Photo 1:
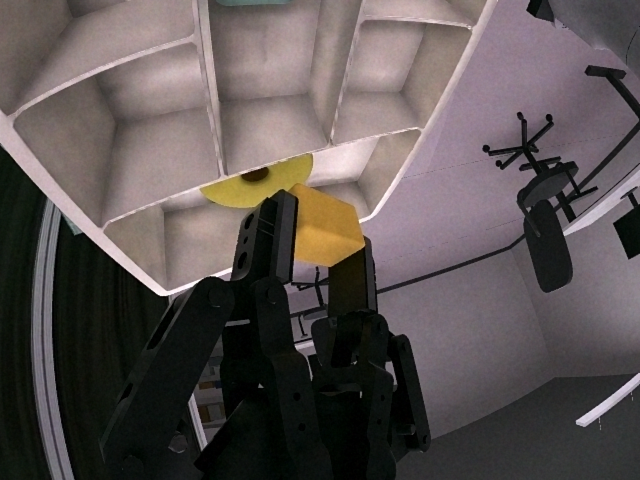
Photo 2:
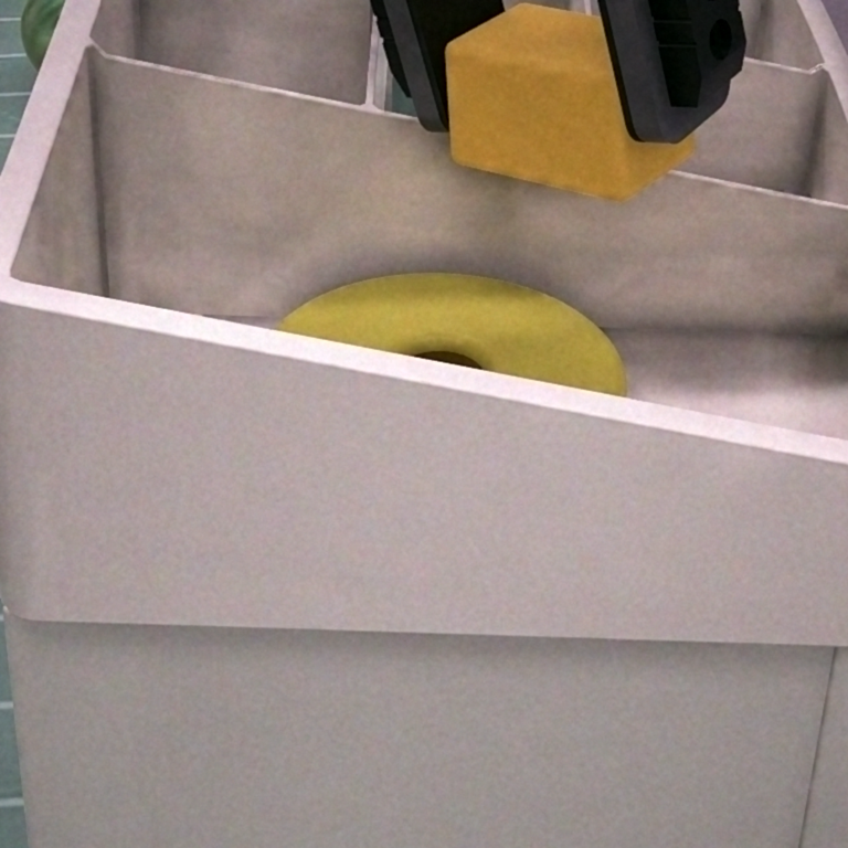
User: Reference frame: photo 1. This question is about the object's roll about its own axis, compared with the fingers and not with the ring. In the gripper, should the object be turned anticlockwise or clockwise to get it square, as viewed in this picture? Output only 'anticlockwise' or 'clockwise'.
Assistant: clockwise

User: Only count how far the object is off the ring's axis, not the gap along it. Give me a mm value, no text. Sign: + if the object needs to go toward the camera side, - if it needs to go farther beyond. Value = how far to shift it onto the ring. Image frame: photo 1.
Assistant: -11.1

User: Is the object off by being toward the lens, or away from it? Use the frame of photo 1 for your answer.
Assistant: Toward the lens, 11.1 mm.

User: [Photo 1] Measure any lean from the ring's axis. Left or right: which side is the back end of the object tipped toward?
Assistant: Left

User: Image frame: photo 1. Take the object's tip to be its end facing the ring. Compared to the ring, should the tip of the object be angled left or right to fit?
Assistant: Left.

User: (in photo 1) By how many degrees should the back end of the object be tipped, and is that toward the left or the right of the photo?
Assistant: 5°, toward the right.

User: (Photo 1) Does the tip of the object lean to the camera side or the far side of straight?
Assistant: It leans to the far side, by 5°.

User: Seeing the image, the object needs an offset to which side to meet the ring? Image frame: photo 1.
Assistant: The left
